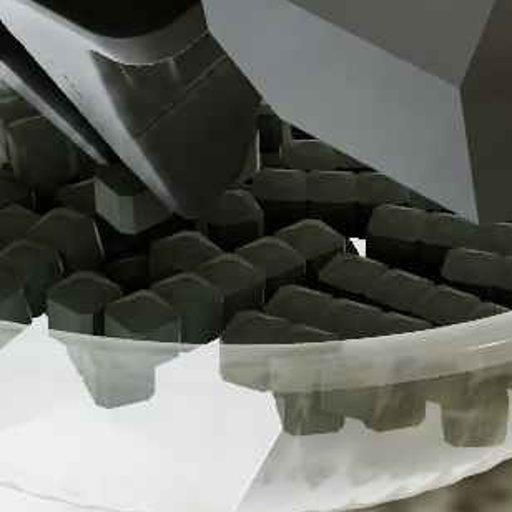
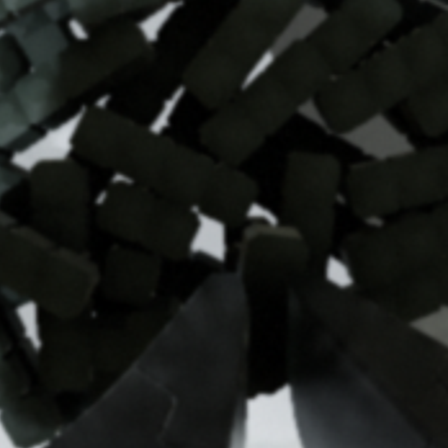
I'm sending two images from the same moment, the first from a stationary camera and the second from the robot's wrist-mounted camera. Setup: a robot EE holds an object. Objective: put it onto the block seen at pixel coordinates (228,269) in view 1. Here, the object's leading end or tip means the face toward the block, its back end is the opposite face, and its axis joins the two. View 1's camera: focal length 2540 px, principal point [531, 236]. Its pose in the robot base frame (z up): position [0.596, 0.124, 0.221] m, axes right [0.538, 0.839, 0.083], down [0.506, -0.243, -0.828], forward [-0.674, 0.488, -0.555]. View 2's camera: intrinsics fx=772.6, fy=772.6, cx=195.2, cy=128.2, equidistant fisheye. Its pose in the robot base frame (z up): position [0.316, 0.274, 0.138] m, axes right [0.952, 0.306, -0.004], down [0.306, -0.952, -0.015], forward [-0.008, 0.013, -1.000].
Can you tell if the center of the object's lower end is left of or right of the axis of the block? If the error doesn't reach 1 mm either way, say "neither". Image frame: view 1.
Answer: left

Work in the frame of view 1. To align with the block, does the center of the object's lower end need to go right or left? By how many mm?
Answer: right, 7 mm

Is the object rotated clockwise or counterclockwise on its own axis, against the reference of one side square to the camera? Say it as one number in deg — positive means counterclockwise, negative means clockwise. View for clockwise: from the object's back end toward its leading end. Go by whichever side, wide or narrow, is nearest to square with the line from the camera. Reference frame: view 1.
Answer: 33.4

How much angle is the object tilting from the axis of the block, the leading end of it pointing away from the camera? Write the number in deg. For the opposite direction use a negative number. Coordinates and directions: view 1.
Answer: 5.4

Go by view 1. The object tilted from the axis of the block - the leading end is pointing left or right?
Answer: right

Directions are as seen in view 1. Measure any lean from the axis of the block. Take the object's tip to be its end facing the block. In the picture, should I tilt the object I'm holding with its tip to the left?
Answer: Yes

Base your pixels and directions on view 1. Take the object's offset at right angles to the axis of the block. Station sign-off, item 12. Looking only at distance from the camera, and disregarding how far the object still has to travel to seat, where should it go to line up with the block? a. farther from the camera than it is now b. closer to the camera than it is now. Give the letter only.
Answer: b
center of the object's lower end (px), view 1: [179, 189]
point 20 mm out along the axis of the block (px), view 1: [231, 147]
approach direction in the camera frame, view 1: [-0.08, 0.83, 0.55]
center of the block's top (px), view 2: [301, 272]
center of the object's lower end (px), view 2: [260, 302]
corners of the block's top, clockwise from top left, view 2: [289, 150], [343, 156], [312, 388], [259, 383]
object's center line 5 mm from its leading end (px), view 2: [264, 313]
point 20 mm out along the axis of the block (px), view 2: [321, 298]
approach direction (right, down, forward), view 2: [0.00, 0.02, 1.00]
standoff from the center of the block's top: 11 mm
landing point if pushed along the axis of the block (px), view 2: [255, 288]
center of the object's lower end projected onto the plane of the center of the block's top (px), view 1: [178, 254]

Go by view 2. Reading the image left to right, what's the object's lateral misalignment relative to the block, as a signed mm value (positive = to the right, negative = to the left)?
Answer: -7 mm

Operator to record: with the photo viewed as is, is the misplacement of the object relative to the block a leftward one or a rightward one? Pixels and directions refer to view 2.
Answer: Leftward
